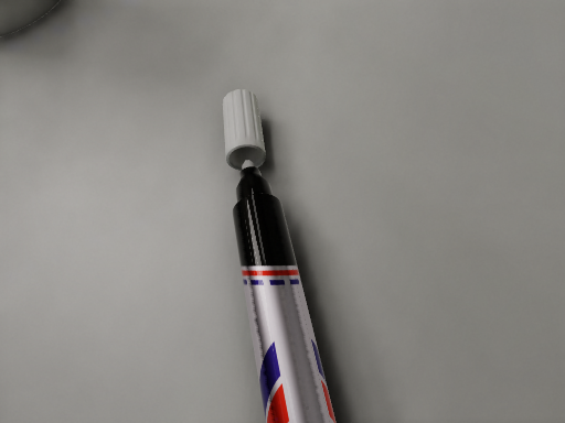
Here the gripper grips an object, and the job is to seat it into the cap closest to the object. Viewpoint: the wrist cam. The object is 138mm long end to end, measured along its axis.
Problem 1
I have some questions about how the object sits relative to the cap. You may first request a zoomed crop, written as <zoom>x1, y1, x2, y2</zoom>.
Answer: <zoom>170, 90, 330, 250</zoom>
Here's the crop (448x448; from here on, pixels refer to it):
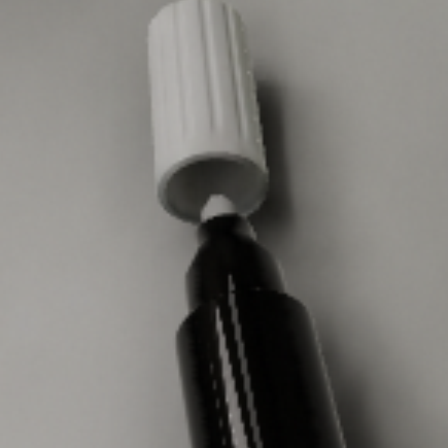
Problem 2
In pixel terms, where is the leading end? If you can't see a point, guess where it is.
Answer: [216, 197]
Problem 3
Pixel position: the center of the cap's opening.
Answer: [213, 191]
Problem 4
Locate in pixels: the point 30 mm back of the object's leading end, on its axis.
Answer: [258, 400]
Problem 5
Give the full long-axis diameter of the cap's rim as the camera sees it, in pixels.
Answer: 97 px
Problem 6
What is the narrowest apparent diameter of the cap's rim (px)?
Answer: 64 px
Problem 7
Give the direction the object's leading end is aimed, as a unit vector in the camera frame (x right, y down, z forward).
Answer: [-0.19, -0.76, 0.62]
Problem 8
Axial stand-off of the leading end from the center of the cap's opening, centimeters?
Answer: 0.34 cm
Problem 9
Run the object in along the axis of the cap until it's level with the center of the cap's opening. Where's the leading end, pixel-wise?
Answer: [214, 176]
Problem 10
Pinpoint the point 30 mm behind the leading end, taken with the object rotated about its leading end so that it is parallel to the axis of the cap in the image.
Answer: [239, 415]
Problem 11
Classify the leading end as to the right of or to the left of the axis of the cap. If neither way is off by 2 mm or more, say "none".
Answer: none
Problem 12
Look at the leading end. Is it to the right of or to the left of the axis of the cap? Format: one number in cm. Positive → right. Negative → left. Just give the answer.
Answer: 0.03
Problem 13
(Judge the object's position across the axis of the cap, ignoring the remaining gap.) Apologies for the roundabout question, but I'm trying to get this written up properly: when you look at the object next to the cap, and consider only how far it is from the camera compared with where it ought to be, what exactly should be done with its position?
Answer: Move it farther from the camera
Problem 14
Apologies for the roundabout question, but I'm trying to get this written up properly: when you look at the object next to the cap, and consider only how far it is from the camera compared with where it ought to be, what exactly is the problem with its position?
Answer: It's too close to the camera
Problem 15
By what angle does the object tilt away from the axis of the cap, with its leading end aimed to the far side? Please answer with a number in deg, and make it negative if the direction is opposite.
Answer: 4.3
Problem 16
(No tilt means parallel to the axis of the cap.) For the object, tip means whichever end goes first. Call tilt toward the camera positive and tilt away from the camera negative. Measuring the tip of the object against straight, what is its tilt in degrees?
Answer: -4.3°
